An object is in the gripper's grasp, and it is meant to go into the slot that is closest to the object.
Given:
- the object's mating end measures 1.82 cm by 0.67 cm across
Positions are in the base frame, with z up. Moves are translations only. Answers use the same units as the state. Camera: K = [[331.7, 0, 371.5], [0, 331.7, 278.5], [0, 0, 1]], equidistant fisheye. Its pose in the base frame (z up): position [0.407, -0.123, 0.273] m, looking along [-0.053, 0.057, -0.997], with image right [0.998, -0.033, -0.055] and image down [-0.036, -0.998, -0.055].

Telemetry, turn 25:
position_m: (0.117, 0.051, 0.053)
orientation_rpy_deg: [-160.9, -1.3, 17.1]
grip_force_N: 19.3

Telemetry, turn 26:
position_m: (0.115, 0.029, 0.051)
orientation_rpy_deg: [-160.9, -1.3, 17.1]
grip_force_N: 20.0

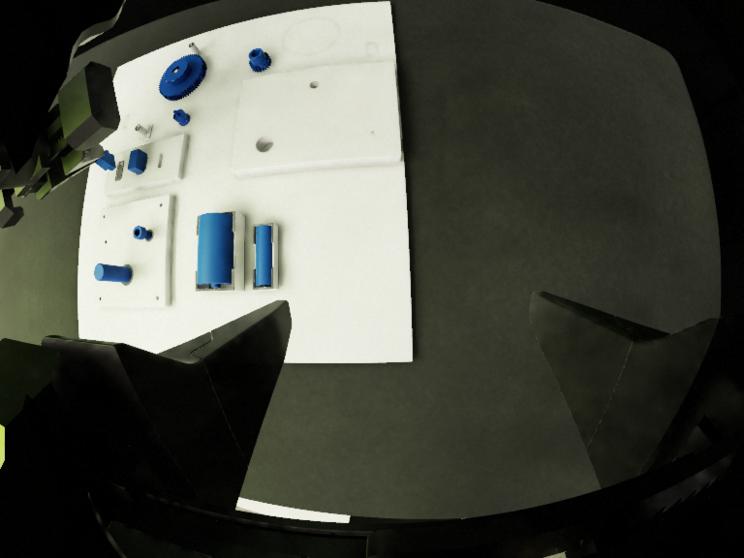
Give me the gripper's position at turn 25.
(0.117, 0.051, 0.053)
